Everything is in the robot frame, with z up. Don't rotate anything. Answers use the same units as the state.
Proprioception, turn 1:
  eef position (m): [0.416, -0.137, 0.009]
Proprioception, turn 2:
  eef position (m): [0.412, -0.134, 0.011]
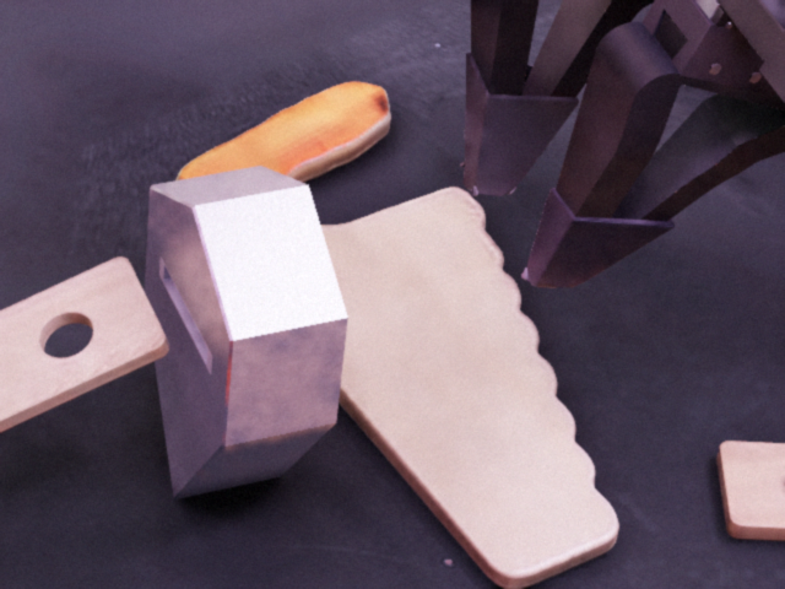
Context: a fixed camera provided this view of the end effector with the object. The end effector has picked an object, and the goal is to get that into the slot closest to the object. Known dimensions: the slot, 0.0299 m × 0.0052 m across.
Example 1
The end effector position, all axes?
[0.412, -0.134, 0.011]
